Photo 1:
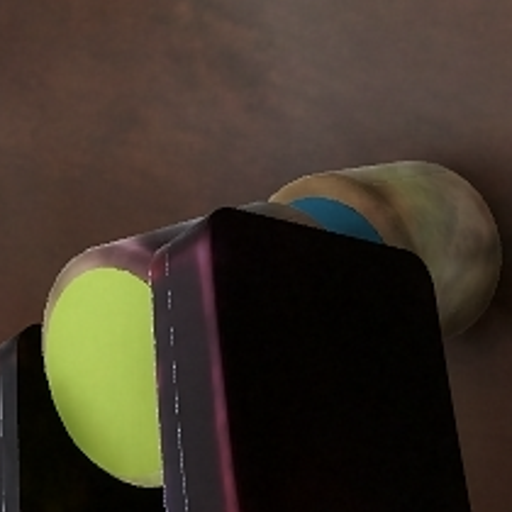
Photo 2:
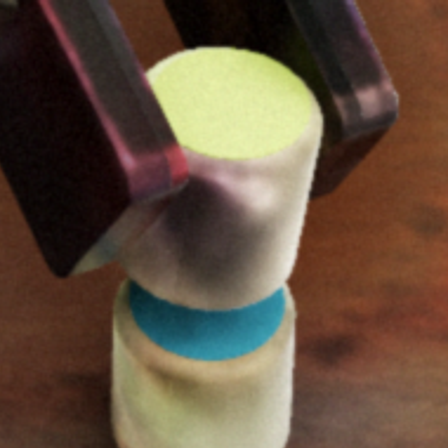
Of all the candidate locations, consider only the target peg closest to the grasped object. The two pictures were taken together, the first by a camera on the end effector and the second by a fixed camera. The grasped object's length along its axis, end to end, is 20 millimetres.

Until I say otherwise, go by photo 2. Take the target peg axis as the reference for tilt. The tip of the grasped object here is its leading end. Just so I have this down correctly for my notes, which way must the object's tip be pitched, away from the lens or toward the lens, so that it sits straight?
Away
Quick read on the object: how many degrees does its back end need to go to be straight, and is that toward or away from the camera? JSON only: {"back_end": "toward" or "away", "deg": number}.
{"back_end": "toward", "deg": 7}
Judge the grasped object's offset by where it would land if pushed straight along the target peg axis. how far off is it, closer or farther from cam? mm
farther, 2 mm
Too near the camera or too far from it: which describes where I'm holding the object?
Too far from it.
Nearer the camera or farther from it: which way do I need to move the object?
Nearer the camera.
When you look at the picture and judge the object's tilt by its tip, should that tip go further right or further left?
The tip should go further right.
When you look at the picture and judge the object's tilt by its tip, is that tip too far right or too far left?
The tip is too far left.
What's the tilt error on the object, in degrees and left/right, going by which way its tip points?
7° left
